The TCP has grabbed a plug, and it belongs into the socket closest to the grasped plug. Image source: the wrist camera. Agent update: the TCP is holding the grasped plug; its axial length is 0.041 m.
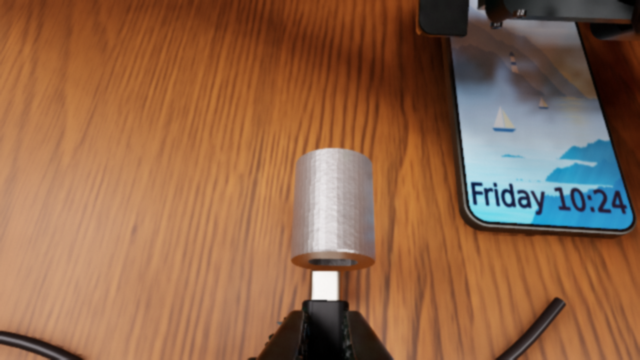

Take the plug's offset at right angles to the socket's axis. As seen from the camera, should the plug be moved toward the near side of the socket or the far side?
near

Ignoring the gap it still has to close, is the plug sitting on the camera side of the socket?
No

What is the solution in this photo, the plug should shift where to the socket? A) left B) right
B

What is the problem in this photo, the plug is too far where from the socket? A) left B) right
A

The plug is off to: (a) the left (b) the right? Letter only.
a
